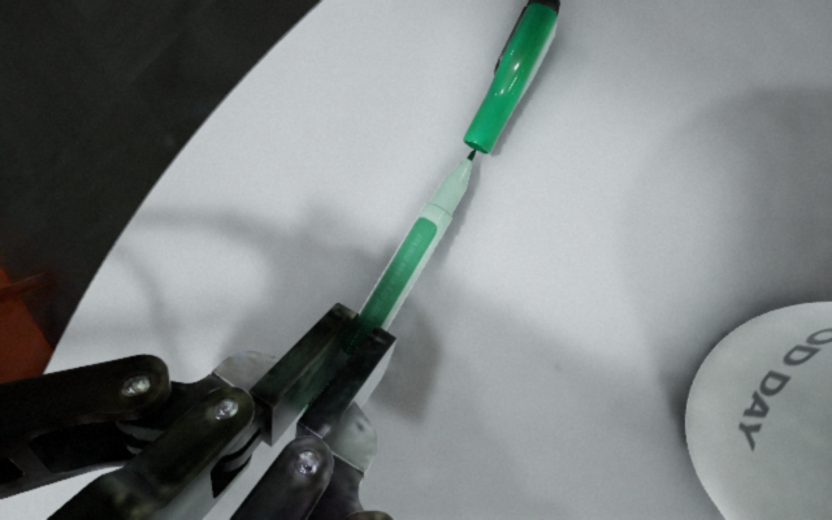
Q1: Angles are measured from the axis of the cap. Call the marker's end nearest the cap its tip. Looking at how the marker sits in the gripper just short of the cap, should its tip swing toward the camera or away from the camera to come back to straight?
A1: Its tip should swing 13° toward the camera.
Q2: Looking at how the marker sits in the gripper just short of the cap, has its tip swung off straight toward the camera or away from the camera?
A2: Its tip has swung 13° away from the camera.
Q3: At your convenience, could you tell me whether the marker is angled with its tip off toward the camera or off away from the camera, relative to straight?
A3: Away
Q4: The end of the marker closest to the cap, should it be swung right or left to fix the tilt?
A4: It should be swung left.
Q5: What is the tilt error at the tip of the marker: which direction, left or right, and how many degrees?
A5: Right, 4°
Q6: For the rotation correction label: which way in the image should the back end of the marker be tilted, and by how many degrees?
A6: Right, 4°
